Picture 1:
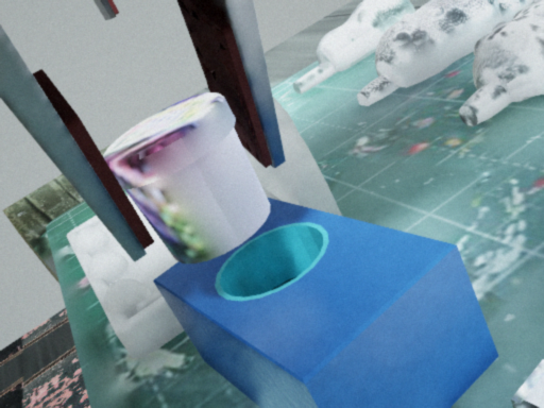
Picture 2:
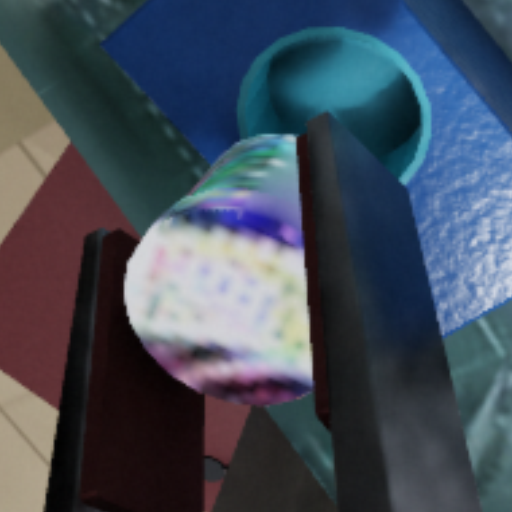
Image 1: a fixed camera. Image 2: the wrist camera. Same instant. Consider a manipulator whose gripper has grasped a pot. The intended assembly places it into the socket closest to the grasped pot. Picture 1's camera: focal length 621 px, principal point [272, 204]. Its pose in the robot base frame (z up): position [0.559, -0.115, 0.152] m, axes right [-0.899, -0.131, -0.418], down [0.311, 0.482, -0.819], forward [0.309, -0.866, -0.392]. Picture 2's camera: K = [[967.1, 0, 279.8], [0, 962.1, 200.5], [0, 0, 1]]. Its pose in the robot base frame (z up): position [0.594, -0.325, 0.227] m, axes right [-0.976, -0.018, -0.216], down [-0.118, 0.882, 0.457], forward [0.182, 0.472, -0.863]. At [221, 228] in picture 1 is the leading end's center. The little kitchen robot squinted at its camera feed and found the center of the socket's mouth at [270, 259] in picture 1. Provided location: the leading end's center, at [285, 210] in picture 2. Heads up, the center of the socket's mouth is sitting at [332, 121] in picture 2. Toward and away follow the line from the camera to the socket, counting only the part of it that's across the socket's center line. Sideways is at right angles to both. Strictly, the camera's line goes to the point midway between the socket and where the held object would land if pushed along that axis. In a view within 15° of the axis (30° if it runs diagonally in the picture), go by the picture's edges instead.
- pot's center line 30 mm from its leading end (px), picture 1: [162, 128]
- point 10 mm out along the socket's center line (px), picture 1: [255, 230]
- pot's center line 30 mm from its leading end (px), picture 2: [235, 312]
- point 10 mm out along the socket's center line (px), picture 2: [322, 144]
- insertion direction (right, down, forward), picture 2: [0.22, -0.46, 0.86]
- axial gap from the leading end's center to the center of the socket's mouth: 17.9 mm
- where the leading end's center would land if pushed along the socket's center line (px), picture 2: [305, 164]
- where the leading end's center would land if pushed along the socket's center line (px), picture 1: [251, 282]
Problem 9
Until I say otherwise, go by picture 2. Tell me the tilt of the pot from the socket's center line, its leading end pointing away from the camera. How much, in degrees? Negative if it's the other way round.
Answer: -1
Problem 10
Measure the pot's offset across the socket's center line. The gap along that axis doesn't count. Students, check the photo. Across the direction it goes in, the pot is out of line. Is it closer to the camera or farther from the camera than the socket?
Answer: Farther
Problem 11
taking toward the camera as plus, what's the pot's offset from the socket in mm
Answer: -9.9 mm
